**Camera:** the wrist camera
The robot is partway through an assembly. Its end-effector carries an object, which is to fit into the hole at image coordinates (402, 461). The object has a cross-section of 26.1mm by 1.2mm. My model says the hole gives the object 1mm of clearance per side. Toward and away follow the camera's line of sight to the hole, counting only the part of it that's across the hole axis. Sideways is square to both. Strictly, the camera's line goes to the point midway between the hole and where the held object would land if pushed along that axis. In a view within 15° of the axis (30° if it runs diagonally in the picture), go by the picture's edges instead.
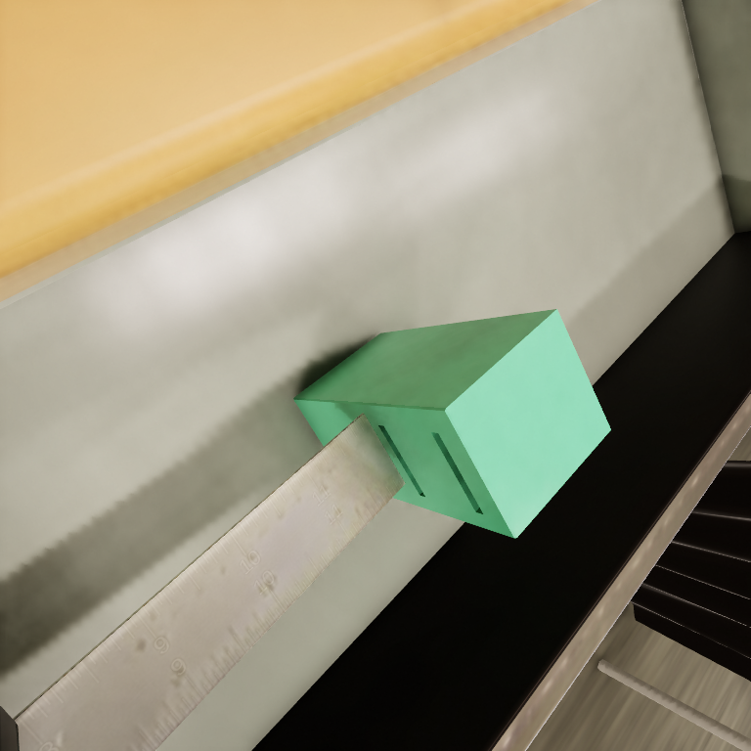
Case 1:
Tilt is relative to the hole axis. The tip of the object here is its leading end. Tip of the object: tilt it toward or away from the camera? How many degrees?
Toward, 10°
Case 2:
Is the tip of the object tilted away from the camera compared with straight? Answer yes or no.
yes
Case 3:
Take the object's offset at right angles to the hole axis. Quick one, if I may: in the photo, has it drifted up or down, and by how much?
Up, 7 mm
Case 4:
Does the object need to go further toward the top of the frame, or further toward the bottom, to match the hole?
Further toward the bottom
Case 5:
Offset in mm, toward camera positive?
7 mm
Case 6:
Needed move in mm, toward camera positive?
-7 mm
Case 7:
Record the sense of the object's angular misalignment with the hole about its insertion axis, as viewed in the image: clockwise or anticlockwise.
anticlockwise
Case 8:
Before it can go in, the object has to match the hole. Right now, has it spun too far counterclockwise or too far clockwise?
counterclockwise
